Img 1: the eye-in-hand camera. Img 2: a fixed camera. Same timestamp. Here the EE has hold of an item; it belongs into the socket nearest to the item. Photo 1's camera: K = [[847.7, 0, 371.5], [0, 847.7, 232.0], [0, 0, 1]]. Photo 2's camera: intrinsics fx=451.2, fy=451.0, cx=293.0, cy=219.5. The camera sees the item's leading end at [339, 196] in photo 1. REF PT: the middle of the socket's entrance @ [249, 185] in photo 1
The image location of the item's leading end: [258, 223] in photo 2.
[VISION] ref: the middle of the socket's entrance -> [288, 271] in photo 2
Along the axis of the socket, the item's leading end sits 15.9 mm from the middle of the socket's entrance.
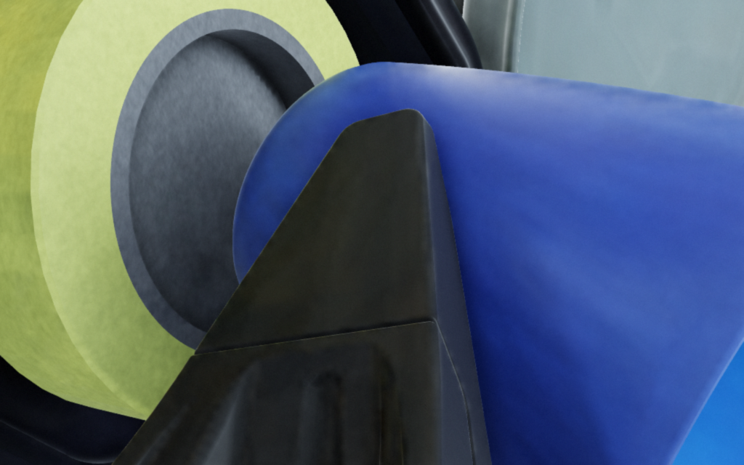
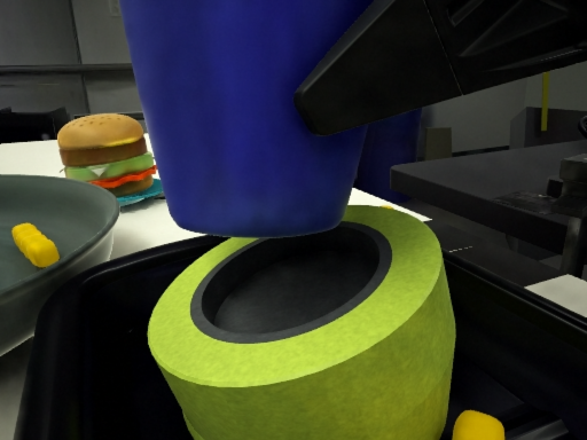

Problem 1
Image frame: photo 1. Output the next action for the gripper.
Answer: Swing the item's back end 21° toward the top of the picture and 8° to the far side, pivoting on its leading end. Shift the item 1.9 mm toward the top of the picture and 6.4 mm to the near side. Then slide it straight in.
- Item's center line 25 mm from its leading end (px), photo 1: [442, 254]
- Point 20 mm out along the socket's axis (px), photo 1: [336, 186]
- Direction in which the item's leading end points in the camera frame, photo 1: [-0.69, -0.40, 0.60]
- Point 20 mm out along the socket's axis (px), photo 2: [268, 213]
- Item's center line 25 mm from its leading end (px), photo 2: [258, 139]
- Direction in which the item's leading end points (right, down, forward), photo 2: [-0.01, 0.99, 0.17]
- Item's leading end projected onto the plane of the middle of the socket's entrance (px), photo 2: [275, 267]
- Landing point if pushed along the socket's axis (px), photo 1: [271, 195]
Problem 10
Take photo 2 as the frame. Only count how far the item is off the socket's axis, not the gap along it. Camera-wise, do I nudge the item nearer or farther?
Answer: nearer
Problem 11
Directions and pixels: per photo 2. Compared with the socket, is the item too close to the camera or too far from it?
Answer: Too far
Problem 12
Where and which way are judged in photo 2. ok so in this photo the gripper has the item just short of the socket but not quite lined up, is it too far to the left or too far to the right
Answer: too far to the left
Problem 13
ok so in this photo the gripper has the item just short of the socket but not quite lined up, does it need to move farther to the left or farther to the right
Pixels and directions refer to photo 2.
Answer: farther to the right
